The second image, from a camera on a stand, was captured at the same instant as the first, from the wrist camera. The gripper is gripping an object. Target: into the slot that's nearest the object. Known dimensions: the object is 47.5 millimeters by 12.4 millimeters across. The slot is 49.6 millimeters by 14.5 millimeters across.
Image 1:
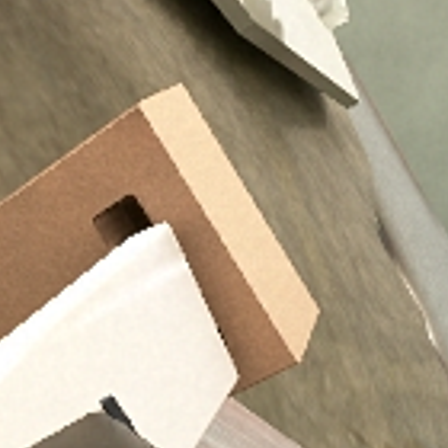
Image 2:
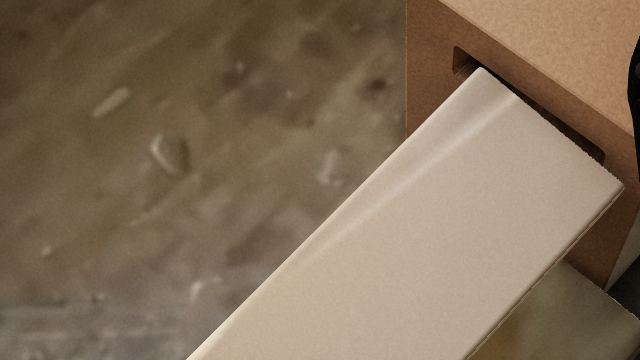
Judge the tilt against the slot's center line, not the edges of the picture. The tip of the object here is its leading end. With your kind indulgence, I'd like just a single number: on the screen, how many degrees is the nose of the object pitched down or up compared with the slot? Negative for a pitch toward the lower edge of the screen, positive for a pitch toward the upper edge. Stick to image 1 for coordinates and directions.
+1.8°
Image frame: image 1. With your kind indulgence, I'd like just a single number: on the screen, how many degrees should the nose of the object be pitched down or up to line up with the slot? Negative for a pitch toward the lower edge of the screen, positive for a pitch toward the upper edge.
-1.8°
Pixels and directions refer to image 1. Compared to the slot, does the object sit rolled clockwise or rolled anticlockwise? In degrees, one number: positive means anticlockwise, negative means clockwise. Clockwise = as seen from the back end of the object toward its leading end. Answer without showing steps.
-7.9
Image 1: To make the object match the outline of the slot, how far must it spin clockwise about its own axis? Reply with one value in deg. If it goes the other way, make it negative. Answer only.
-7.9
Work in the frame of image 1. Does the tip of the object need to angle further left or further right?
Further left
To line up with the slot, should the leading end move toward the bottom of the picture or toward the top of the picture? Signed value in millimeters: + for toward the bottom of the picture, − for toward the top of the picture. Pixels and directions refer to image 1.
-5.7
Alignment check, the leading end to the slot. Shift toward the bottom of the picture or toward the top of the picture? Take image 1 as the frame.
up
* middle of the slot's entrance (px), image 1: (160, 283)
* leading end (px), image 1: (185, 309)
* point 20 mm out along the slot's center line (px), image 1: (139, 305)
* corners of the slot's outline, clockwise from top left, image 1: (89, 219), (132, 191), (230, 346), (186, 369)
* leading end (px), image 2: (547, 133)
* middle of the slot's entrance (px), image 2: (525, 111)
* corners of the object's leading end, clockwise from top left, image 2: (479, 64), (627, 185), (614, 201), (474, 84)
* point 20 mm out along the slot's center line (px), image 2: (475, 161)
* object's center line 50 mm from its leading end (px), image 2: (415, 270)
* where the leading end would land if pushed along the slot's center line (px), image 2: (554, 125)
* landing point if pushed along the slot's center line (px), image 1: (187, 306)
